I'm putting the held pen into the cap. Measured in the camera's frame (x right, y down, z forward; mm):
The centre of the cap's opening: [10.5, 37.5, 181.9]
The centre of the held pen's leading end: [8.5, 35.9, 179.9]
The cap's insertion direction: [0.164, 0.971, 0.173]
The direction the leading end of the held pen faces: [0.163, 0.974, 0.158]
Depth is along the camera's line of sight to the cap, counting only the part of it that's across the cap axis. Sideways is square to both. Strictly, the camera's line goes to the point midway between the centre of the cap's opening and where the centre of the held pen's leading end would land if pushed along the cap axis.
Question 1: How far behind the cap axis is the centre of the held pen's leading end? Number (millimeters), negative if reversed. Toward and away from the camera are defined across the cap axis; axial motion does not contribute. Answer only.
-1.7

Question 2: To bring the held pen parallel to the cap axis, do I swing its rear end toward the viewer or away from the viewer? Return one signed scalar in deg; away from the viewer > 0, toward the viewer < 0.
-1

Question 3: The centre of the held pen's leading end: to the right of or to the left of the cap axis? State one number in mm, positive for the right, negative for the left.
-1.7
